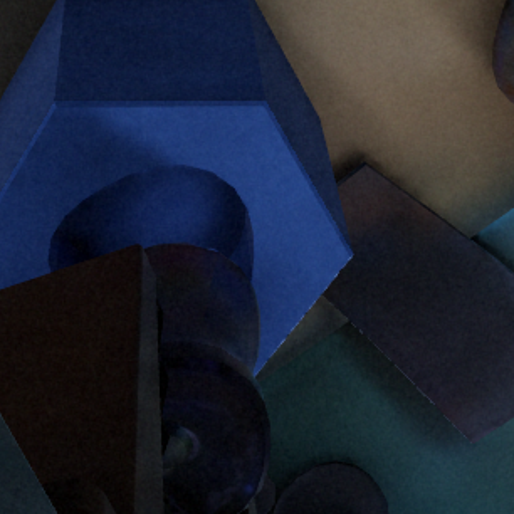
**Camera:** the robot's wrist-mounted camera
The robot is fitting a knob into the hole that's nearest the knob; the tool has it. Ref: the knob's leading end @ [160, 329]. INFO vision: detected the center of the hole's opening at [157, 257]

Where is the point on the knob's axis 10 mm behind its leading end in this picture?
[161, 385]
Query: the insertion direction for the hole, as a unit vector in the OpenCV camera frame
[0.04, -0.60, 0.80]
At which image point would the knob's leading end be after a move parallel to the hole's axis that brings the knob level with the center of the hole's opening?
[159, 271]
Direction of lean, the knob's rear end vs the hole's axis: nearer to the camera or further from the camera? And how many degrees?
0 degrees
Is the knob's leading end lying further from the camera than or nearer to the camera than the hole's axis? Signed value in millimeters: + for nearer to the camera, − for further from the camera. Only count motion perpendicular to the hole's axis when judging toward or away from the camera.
-2.0
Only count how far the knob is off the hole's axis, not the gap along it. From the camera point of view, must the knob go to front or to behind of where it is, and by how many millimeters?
To front, 2.0 mm
